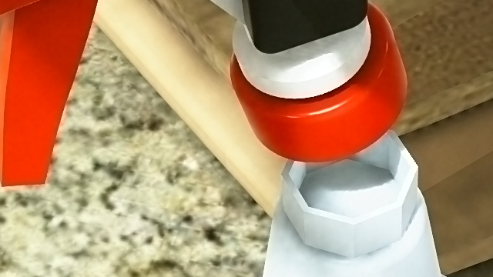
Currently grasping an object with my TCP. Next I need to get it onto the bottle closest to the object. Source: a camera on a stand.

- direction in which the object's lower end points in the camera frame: [0.29, 0.53, 0.80]
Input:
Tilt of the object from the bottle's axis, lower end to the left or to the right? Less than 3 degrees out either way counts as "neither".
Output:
right
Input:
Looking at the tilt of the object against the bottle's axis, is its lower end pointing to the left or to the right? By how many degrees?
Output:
right, 12 degrees
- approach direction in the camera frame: [0.09, 0.61, 0.79]
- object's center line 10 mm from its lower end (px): (314, 65)
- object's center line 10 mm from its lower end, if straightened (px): (325, 61)
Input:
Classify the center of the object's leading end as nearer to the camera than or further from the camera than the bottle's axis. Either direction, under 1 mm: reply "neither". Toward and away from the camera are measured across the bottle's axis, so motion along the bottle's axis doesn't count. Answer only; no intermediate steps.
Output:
further
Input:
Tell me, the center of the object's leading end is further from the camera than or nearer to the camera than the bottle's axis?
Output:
further
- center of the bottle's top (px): (349, 170)
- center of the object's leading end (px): (326, 94)
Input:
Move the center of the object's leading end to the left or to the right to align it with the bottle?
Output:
right
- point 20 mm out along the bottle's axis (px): (348, 106)
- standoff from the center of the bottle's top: 13.3 mm
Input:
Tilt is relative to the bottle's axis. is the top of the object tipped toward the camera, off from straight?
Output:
yes
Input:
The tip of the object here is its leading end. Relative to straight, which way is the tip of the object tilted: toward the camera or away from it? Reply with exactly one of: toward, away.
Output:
away
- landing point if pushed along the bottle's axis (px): (327, 136)
